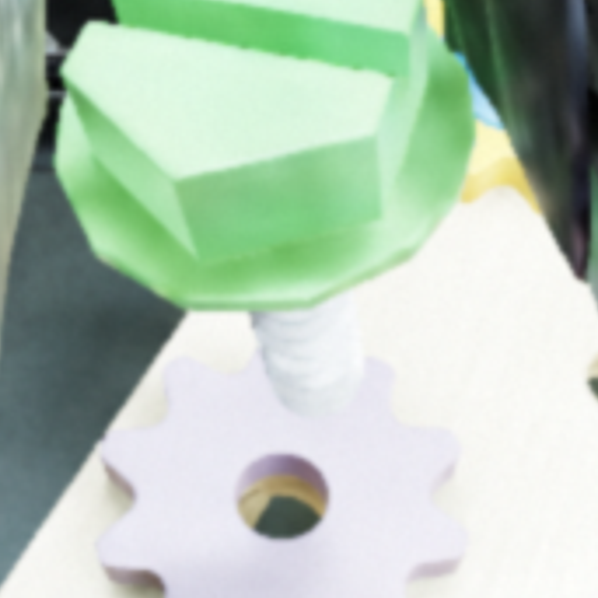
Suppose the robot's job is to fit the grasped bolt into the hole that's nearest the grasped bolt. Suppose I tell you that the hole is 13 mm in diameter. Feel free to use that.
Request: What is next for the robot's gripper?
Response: Swing the grasped bolt's rear end 7° to the right and 3° further from the camera, pivoting on its bottom. Shift the grasped bolt 3.8 mm to the left and 1.4 mm nearer to the camera. Then guide it straight in.

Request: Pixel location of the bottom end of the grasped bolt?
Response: [316, 375]

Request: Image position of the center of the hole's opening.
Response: [281, 495]

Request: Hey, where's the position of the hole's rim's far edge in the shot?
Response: [283, 452]

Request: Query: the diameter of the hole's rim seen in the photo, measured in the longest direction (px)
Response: 94

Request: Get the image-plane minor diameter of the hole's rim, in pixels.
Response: 85

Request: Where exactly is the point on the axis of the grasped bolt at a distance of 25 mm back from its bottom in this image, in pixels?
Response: [293, 270]

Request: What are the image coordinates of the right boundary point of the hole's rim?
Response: [329, 497]

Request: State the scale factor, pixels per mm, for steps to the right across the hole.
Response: 7.1

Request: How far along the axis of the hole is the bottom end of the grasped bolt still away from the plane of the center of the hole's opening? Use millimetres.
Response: 35.3 mm

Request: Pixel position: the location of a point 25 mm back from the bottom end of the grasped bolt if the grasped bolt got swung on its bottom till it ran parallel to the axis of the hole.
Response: [325, 258]

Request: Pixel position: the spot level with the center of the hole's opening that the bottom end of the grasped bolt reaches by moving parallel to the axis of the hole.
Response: [308, 487]
